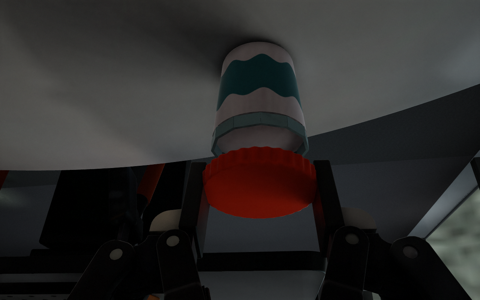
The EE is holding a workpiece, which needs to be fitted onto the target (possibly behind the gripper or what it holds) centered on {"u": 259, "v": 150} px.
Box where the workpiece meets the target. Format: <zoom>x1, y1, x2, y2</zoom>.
<zoom>150, 70, 330, 250</zoom>
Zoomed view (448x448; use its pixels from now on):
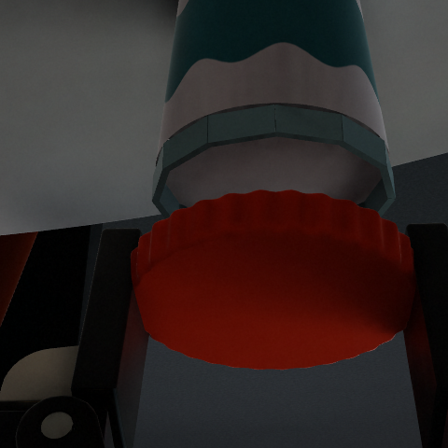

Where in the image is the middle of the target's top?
[273, 200]

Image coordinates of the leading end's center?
[272, 271]

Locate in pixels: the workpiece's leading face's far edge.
[274, 336]

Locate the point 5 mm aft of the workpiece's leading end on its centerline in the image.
[272, 295]

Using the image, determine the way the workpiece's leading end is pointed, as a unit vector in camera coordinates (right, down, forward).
[0.02, -0.81, 0.58]

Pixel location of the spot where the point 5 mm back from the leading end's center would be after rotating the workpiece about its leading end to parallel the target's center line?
[272, 296]

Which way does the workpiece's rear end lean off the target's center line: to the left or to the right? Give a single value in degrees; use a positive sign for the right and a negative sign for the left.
0

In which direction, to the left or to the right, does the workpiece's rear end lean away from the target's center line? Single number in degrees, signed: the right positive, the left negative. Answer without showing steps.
0

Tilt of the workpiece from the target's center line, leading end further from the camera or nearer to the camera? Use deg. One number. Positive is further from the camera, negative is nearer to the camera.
6

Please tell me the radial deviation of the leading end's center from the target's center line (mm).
0.6 mm
